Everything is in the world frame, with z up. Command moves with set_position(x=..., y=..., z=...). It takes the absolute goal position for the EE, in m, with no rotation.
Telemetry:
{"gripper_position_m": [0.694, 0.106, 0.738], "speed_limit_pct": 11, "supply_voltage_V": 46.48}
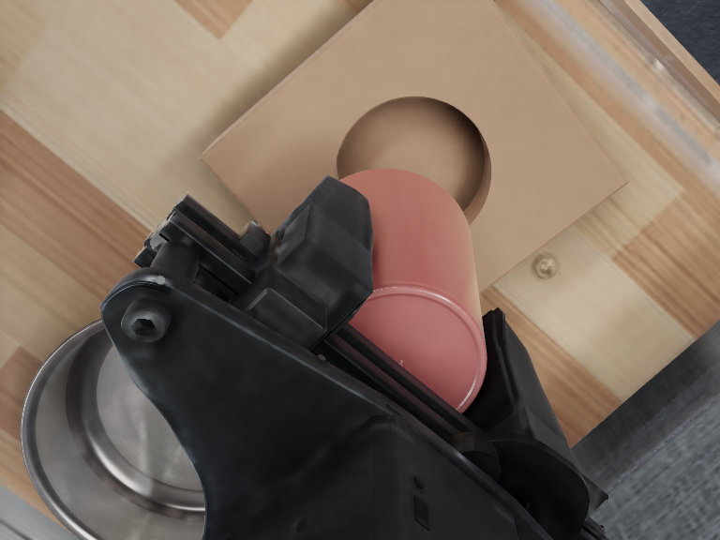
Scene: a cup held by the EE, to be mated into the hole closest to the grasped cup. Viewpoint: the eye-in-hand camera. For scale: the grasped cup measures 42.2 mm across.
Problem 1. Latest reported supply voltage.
46.48 V
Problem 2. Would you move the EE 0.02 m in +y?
set_position(x=0.694, y=0.126, z=0.738)
